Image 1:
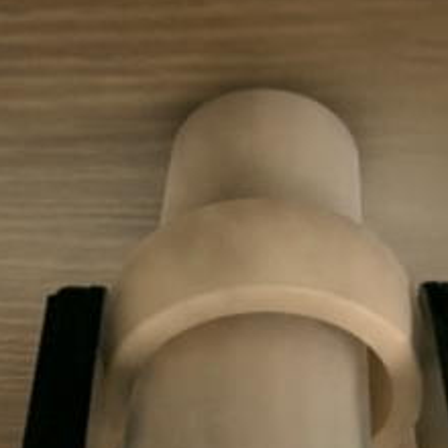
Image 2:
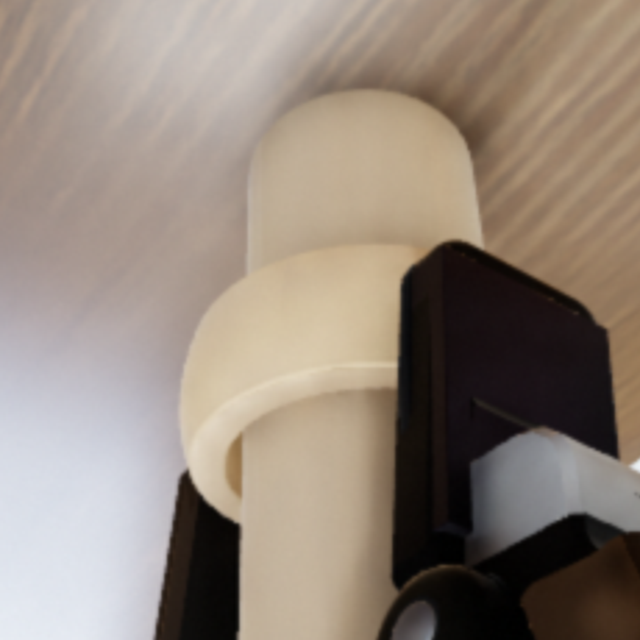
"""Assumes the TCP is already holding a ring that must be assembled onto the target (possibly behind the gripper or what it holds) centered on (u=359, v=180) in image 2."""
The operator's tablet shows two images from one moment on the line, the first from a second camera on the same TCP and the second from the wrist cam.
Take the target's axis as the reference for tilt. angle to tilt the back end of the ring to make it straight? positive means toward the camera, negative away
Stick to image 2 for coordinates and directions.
+4°
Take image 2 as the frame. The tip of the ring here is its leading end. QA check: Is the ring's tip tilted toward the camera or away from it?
The tip is tilted 4° toward the camera.
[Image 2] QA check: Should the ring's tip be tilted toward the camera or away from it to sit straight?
The tip should be tilted 4° away from the camera.
